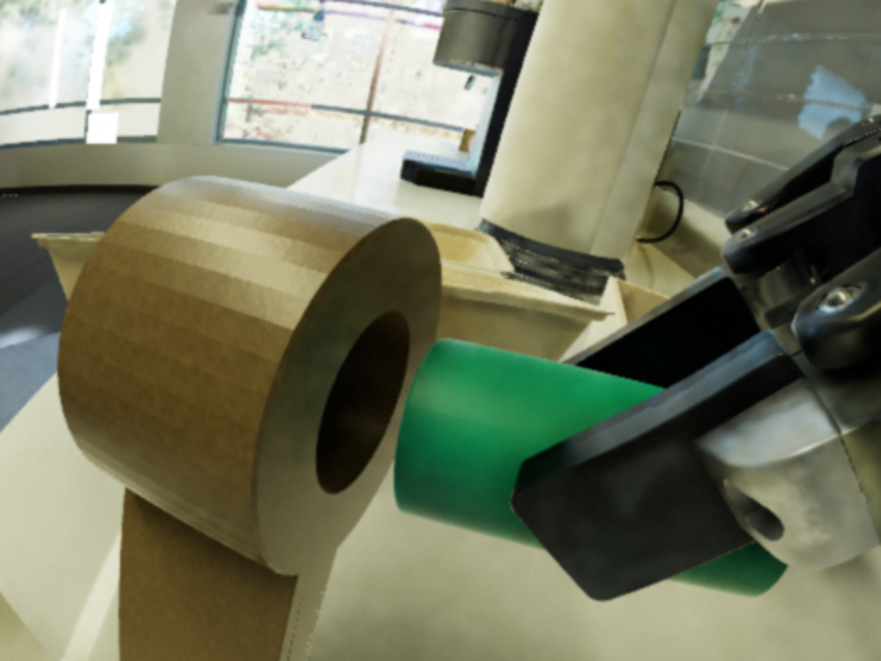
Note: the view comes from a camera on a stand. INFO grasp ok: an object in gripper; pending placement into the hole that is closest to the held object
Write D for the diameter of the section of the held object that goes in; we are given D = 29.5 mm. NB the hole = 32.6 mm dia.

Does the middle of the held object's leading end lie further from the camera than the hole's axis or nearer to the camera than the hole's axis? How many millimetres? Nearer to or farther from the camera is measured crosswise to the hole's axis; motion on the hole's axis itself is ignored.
0 mm

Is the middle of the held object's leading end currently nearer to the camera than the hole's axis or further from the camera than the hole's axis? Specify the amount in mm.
0 mm
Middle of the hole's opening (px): (367, 404)
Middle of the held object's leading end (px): (424, 426)
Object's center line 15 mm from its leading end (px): (514, 447)
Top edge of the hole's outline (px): (403, 314)
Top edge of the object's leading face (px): (446, 339)
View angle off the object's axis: 76 degrees
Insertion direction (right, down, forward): [-0.93, -0.36, 0.09]
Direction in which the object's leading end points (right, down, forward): [-0.97, -0.24, 0.11]
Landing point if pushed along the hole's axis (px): (367, 403)
